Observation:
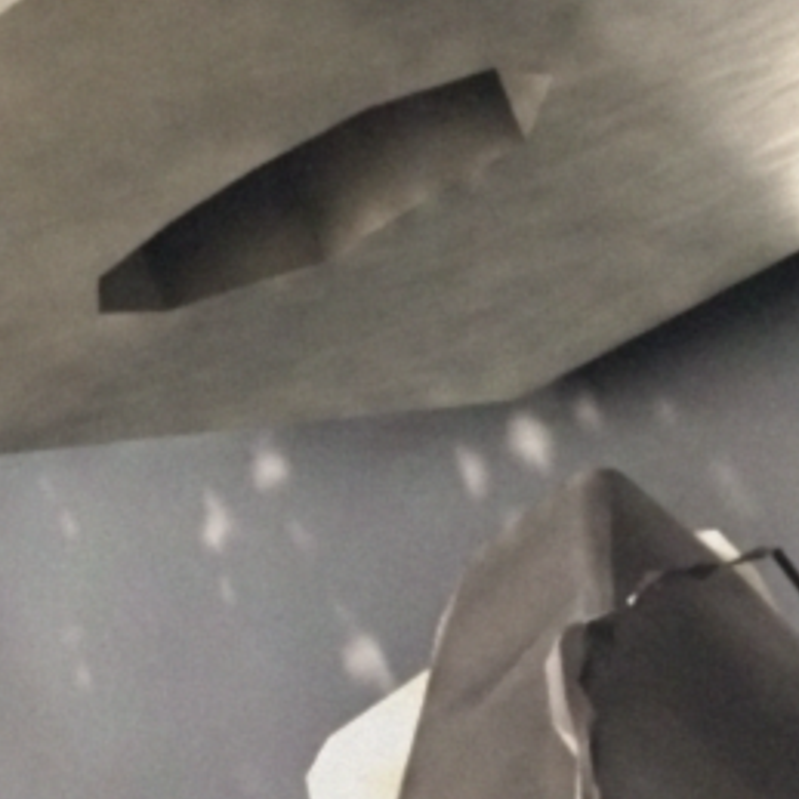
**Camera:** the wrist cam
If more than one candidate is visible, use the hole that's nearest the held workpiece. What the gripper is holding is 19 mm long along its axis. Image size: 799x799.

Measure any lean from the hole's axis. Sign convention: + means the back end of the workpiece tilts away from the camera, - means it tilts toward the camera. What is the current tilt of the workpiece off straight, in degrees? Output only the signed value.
-9

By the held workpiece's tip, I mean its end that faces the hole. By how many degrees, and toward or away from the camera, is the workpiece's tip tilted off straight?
9 degrees, away from the camera.

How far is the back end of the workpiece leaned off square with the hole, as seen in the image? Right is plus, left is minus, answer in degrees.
4°

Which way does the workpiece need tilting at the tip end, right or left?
Right
